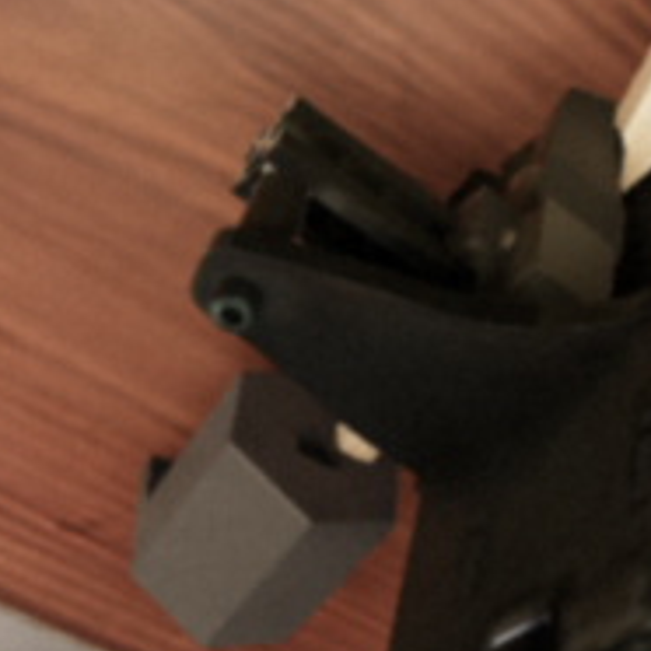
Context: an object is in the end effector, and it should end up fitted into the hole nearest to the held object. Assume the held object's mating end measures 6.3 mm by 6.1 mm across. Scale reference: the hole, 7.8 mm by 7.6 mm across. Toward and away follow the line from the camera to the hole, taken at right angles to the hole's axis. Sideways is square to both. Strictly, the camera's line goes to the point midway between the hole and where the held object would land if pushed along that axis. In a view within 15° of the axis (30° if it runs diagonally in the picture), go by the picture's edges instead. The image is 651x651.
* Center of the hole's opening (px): (319, 445)
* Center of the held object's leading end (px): (351, 446)
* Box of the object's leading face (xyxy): [335, 426, 368, 465]
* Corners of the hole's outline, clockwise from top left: (300, 420), (341, 439), (338, 471), (296, 451)
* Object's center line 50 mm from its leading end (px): (548, 234)
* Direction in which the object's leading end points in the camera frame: [-0.63, 0.67, 0.40]
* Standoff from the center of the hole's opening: 0.0011 m
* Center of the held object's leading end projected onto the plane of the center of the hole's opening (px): (348, 449)
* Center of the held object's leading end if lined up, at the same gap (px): (322, 441)
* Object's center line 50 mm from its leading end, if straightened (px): (531, 236)

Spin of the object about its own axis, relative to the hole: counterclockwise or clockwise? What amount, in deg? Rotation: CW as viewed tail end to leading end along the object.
Can't tell exactly from this view: somewhere between 14.0 degrees clockwise and 22.0 degrees counterclockwise. I'd look again from closer, or from another side.

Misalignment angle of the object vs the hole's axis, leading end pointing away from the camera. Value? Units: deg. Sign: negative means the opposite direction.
-6.4

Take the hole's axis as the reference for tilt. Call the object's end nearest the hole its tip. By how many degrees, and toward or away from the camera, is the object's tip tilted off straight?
6.4 degrees, toward the camera.

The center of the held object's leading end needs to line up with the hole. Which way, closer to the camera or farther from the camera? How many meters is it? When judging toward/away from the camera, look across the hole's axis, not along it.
Closer, 0.0042 m

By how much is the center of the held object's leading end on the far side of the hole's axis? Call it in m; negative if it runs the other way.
0.0042

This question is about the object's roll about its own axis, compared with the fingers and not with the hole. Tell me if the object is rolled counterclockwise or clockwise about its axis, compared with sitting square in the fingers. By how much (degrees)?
Hard to tell from this view: probably between 7.0 degrees clockwise and 29.0 degrees counterclockwise. I'd look again from closer, or from another side.

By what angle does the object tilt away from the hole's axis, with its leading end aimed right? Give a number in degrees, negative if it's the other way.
-2.2

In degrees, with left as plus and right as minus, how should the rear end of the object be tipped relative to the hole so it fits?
+2.2°
